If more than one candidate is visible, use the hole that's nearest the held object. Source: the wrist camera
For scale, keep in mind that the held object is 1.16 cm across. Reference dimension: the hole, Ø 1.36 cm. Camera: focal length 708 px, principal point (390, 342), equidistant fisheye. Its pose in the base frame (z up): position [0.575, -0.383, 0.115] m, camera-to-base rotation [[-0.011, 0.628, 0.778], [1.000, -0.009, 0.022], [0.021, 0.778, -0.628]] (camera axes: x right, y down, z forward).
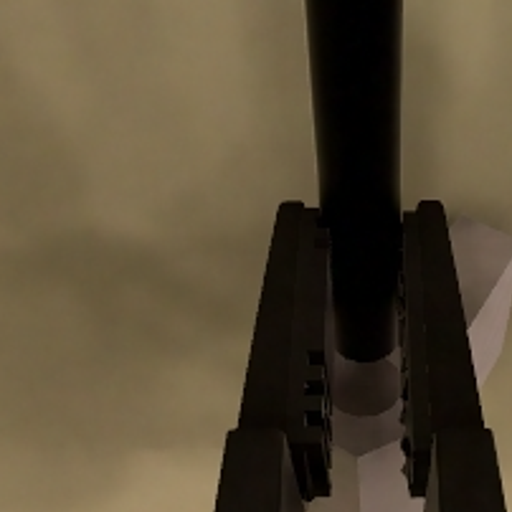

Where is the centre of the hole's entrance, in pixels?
(363, 384)
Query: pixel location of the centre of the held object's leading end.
(365, 336)
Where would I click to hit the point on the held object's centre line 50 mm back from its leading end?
(355, 60)
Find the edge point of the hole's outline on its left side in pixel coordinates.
(324, 385)
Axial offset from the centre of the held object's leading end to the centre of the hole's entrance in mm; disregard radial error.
7.9 mm
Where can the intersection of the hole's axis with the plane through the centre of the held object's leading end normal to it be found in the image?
(362, 355)
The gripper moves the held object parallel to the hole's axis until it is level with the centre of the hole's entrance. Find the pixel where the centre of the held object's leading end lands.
(366, 364)
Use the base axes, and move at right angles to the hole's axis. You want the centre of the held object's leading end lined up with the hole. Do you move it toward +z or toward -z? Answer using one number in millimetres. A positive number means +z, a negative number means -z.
4.2
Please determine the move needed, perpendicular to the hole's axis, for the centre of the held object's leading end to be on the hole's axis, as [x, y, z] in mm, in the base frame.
[0.0, -0.4, 4.2]
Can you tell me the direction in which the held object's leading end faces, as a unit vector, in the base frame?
[1.00, 0.01, 0.03]
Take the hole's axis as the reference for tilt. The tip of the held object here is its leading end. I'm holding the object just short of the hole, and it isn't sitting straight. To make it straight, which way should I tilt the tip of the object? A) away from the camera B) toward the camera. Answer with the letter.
A
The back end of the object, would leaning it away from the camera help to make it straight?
No
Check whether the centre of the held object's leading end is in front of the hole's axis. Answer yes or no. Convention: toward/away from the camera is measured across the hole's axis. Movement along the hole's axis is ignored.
no
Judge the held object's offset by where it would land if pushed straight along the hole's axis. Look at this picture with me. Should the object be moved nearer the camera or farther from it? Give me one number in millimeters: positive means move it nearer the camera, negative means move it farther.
+4.1 mm
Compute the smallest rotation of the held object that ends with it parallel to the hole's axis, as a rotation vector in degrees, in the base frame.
[0, 2, -1]
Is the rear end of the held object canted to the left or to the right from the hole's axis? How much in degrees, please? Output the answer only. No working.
left, 1 degree
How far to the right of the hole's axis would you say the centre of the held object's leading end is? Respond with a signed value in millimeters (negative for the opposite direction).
0.5
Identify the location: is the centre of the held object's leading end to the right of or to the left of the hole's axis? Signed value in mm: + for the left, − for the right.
-0.5
